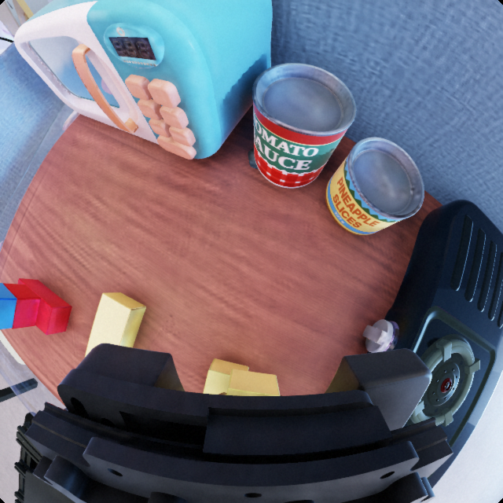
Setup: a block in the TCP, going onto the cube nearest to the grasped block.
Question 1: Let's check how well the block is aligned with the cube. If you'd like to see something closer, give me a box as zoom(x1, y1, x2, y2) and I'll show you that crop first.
zoom(130, 300, 290, 460)
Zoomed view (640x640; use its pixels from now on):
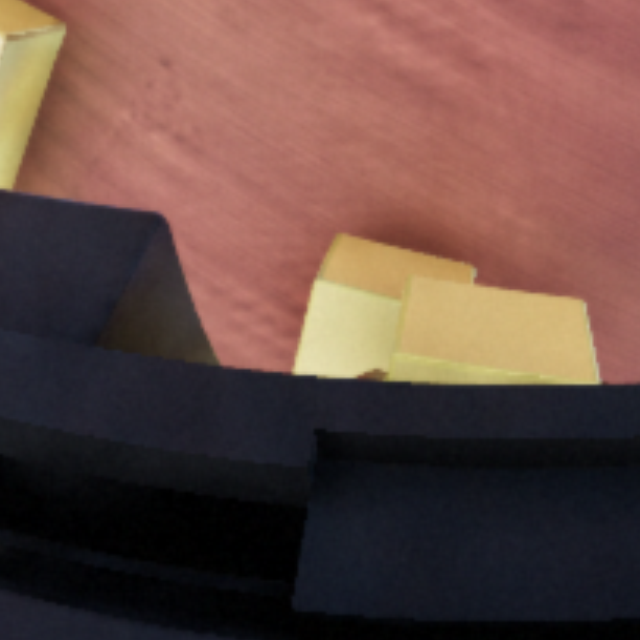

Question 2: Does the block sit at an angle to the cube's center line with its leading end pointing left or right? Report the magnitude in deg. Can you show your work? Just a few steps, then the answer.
Leading end at (481, 357)
10 mm back along its center line: (480, 386)
If it were straight, that would be at (481, 382)
The difference has a component of 0.0 px right
At about 6.2 px/mm, that's 0.0 / 6.2 = 0.0 mm
Its tail end leans asin(0.0 / 10) = 0° that way
Answer: 0°

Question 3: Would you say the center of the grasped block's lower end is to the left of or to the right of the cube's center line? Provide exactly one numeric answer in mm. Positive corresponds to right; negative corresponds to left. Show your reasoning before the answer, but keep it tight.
Leading end at (481, 357), cube at (376, 370)
Gap along the axis ≈ 5.3 mm
Pushed straight on, it lands at (480, 345)
Its miss has a component of 101.5 px right
Scale that way ≈ 5.67 px/mm
Offset = 101.5 / 5.67 = 17.9 mm
Answer: 17.9

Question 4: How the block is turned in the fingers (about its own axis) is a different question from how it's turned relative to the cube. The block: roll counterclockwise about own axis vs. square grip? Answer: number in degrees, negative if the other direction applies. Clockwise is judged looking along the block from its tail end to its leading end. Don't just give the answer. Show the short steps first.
Across its leading end, its midline runs from (392, 343) to (569, 369)
Square in the fingers, that would run from (391, 354) to (570, 358)
So it's rolled about 8° clockwise
Answer: -8

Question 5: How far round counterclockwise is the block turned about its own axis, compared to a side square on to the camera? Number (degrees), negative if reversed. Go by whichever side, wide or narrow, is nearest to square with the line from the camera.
-9

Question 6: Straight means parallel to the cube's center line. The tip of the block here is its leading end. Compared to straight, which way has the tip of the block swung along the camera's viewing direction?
Toward the camera

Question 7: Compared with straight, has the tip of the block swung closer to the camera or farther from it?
closer

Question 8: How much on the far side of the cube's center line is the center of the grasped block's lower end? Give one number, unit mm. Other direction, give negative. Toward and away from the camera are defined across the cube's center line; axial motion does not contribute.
-7.3

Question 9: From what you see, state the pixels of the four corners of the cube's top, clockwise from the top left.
(312, 277), (475, 316), (437, 454), (281, 416)

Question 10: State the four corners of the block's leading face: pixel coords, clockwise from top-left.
(404, 271), (585, 297), (553, 434), (381, 410)

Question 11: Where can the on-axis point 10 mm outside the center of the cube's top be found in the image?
(370, 394)

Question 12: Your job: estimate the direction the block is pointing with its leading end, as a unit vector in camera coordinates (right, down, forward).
[0.00, 0.06, 1.00]
